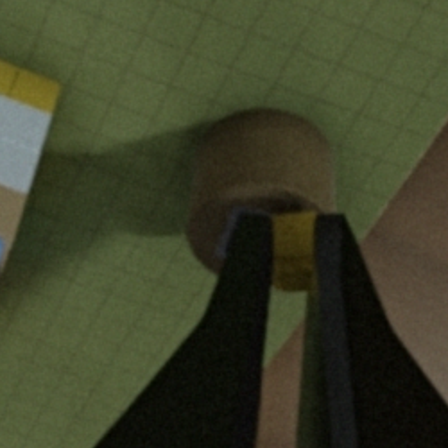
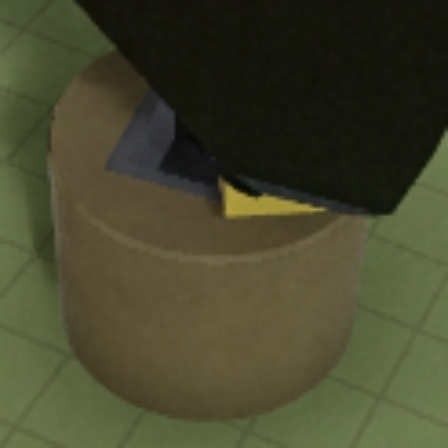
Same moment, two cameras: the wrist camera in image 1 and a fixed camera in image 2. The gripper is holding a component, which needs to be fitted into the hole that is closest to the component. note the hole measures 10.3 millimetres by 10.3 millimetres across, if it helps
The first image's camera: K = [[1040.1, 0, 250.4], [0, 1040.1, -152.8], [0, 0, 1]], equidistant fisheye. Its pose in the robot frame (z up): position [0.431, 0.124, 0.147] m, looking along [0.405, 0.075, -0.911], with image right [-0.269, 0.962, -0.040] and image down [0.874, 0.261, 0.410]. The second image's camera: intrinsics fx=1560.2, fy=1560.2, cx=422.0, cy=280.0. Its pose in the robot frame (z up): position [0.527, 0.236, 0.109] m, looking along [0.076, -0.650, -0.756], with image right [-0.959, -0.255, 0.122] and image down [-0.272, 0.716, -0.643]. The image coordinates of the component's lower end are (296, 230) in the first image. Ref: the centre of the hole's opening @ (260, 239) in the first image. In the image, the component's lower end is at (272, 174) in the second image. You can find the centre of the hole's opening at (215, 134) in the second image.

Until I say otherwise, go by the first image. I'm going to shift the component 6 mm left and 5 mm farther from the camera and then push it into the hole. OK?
No. Turn the component 26° clockwise, as seen from its back end. Then make that move, and guide it straight in.
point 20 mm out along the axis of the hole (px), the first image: (256, 330)
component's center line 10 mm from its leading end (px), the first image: (295, 274)
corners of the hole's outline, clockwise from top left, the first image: (239, 211), (299, 225), (281, 265), (223, 252)
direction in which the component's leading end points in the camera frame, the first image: [0.05, -0.41, 0.91]
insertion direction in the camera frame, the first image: [0.04, -0.41, 0.91]
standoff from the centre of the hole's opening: 2 mm
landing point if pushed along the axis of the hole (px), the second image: (271, 194)
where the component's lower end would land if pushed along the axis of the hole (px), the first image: (296, 220)
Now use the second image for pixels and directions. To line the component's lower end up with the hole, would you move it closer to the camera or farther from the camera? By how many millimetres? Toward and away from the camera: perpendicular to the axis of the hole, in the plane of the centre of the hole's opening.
farther, 6 mm
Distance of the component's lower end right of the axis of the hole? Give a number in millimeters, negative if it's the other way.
4
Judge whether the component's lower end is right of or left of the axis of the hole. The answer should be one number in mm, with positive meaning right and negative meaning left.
4
